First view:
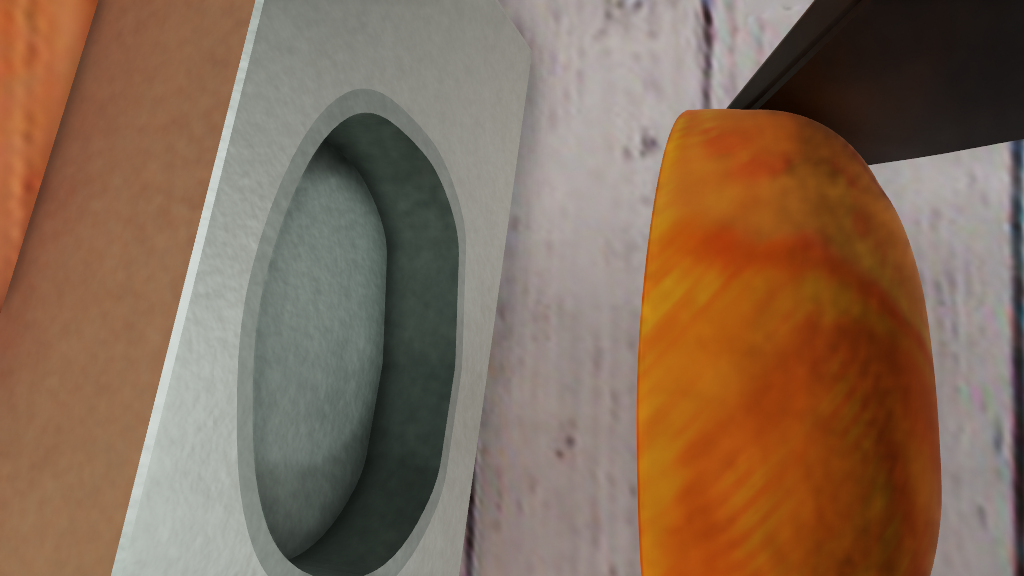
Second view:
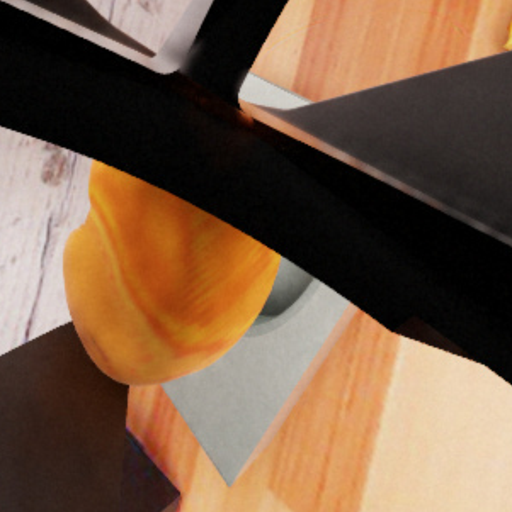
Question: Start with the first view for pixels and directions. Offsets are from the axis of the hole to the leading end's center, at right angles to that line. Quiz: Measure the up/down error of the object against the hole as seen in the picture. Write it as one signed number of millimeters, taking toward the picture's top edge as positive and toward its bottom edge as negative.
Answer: -5 mm
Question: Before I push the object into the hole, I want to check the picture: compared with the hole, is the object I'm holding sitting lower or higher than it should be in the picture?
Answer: lower
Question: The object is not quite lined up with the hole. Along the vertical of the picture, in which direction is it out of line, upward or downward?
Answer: Downward
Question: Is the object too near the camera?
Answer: Yes
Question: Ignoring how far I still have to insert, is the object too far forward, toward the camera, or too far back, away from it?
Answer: It's too far forward.
